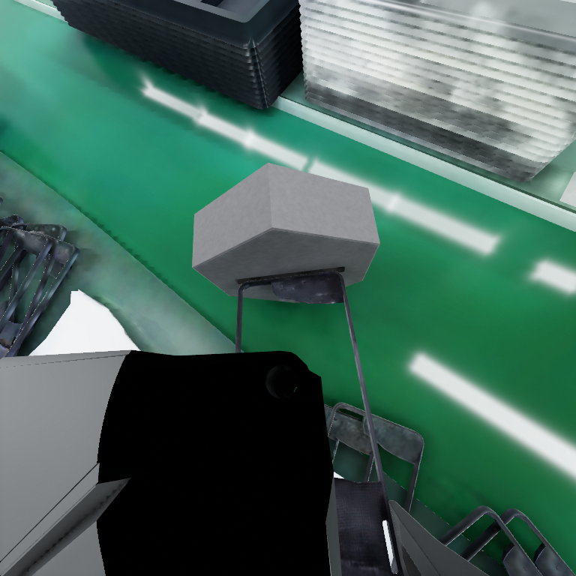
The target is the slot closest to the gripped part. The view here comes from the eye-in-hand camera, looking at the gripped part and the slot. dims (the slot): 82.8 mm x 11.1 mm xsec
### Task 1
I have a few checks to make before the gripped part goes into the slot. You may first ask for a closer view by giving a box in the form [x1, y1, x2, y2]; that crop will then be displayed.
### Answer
[150, 200, 350, 400]
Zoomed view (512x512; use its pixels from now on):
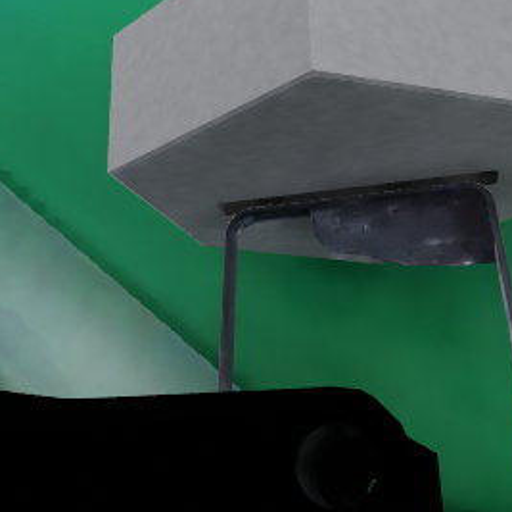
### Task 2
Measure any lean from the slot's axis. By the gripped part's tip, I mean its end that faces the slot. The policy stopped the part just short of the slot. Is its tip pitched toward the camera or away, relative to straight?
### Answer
Its tip is pitched away from the camera.
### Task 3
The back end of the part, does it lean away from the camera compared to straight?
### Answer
No
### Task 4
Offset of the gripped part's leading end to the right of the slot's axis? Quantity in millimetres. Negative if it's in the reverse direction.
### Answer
0
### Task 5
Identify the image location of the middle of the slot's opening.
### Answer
(356, 193)
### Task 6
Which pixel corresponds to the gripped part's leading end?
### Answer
(357, 199)
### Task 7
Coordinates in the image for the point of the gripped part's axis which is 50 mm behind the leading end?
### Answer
(369, 363)
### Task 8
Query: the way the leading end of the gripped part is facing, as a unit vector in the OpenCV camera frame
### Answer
[-0.06, -0.85, 0.52]
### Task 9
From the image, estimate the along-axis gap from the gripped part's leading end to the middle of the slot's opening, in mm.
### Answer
2 mm
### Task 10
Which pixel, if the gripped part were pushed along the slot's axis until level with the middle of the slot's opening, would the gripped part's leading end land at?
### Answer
(357, 194)
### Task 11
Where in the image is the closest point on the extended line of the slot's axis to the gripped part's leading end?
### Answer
(356, 198)
